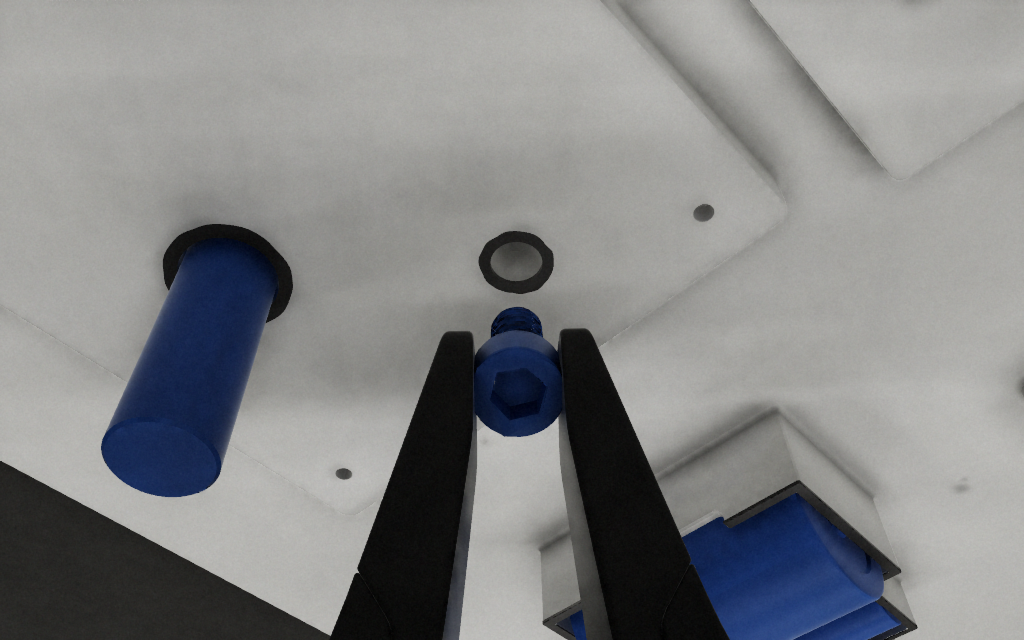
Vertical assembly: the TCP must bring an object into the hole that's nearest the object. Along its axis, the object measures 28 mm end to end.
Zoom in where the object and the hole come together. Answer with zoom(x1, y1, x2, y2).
zoom(330, 180, 670, 520)
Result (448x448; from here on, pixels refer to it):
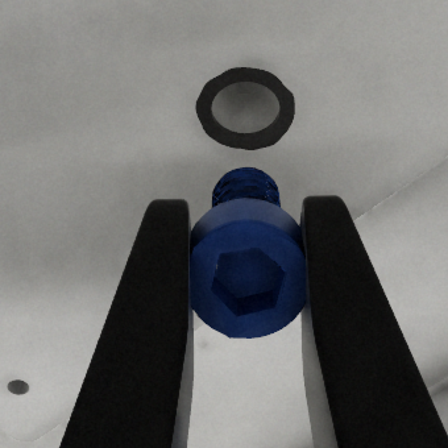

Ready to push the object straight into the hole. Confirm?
No. Swing the object's back end 22 deg away from the camera, pivoting on its leading end. Shift the object 2 mm toward the camera. Then slide it straight in.
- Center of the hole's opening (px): [245, 109]
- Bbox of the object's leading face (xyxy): [212, 165, 279, 229]
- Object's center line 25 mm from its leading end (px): [247, 270]
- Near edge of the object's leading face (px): [245, 165]
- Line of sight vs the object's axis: 17 deg
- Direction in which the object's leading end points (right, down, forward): [0.00, -0.28, 0.96]
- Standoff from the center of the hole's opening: 15 mm
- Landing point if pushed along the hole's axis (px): [244, 125]
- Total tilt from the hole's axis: 22 deg
